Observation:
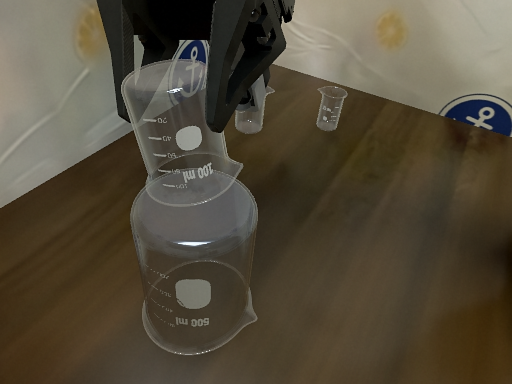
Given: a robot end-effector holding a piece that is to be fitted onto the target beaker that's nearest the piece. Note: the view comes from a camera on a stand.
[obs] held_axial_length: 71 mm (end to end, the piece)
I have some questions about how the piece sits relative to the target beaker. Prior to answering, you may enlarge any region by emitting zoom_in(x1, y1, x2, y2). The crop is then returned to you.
zoom_in(70, 40, 360, 330)
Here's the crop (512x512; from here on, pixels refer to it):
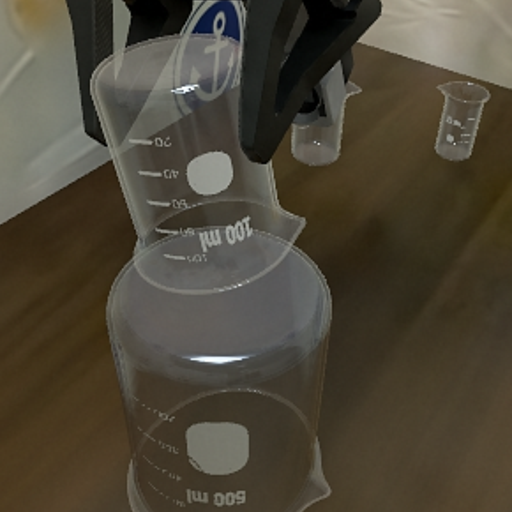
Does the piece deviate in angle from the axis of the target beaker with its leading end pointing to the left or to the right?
Right
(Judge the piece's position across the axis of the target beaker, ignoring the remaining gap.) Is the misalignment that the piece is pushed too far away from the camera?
Yes
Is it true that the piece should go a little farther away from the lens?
No
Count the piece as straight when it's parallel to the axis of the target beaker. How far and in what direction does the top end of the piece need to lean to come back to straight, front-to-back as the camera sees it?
4° toward the camera
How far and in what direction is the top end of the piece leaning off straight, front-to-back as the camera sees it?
4° away from the camera
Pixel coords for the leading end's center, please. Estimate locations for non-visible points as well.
(221, 241)
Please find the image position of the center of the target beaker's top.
(221, 285)
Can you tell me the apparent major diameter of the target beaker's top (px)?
202
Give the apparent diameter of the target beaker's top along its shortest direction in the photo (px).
135
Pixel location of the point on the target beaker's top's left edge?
(117, 288)
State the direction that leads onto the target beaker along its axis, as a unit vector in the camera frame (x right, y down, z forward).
[-0.08, 0.75, 0.65]
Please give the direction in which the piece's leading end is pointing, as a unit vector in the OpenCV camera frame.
[0.09, 0.78, 0.62]
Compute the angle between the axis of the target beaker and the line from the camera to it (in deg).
47
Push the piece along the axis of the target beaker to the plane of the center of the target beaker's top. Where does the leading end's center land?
(222, 277)
